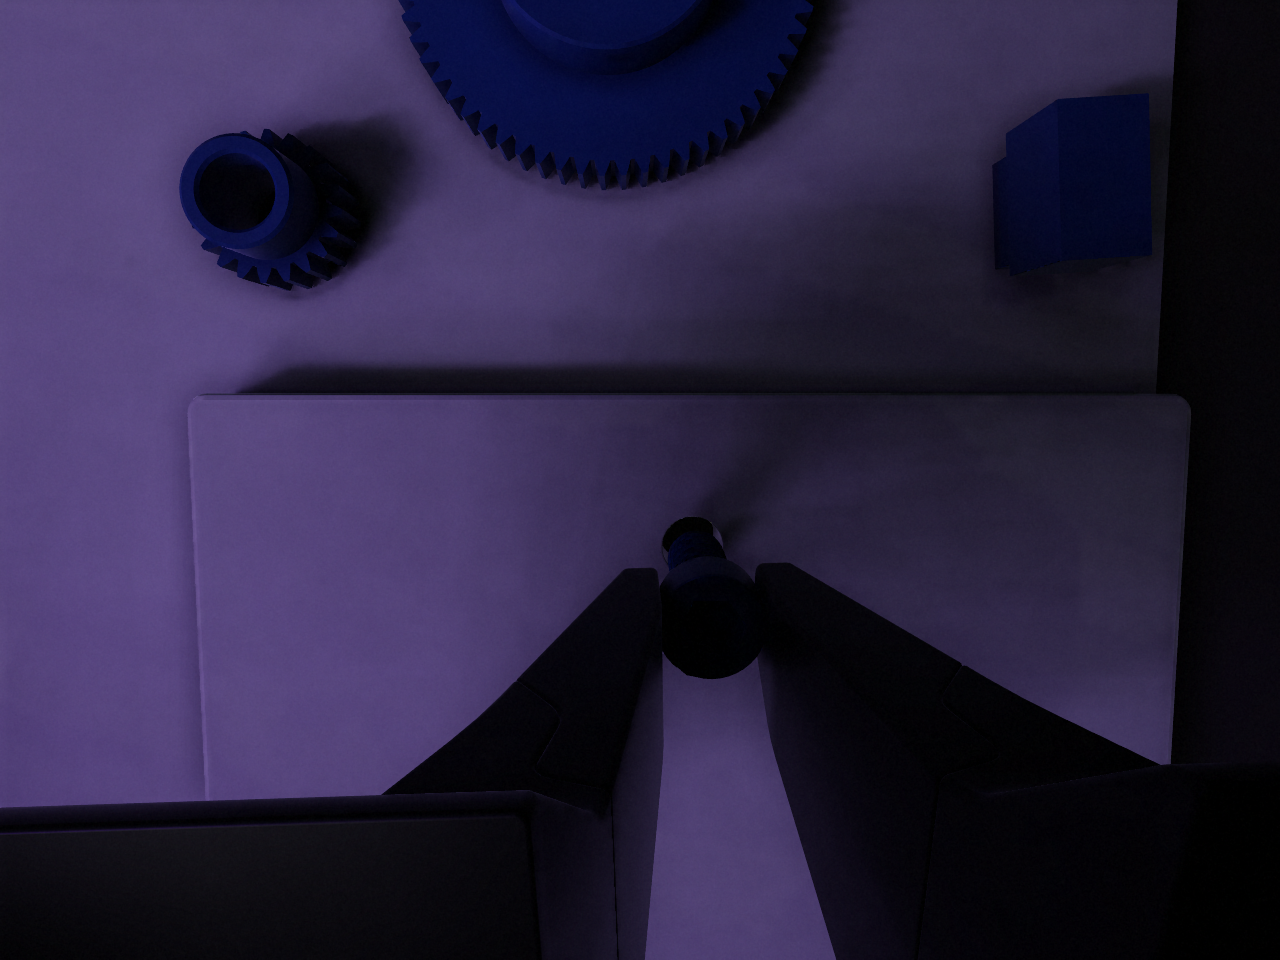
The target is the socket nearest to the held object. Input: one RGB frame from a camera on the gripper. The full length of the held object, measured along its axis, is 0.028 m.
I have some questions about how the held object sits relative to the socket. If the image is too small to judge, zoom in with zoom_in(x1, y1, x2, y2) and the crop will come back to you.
zoom_in(610, 500, 750, 640)
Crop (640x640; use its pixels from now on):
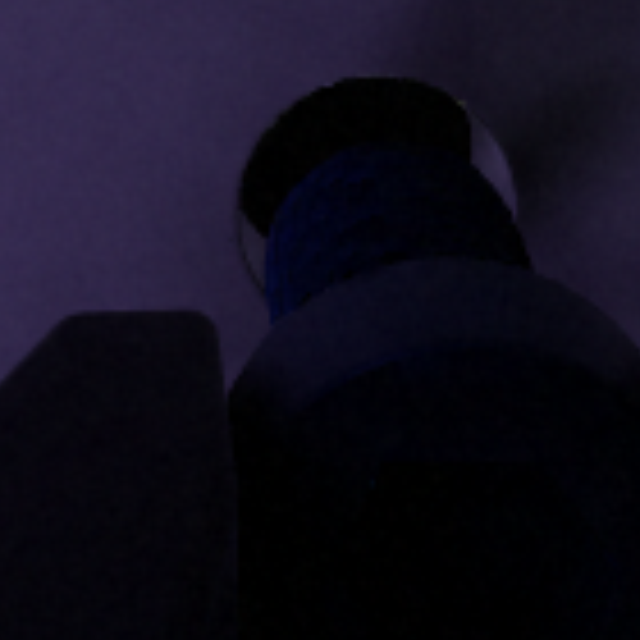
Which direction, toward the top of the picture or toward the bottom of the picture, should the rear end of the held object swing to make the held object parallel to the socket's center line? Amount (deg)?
6° up
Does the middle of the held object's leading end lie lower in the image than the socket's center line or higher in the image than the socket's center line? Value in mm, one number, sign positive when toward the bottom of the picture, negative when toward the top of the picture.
1
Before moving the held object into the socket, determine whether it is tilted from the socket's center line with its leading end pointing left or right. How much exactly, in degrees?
0°
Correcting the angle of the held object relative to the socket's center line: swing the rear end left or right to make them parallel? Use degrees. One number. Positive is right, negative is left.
0
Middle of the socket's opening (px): (377, 213)
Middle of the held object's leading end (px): (390, 259)
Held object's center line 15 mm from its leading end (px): (427, 406)
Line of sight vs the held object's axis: 16°
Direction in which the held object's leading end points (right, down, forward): [-0.01, -0.19, 0.98]
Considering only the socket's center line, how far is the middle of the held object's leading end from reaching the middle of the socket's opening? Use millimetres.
Can't tell exactly when looking along the axis: about 1 to 16 mm. A look from the side would settle it.
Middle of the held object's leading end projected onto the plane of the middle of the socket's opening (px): (378, 230)
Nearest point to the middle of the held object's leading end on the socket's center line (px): (389, 242)
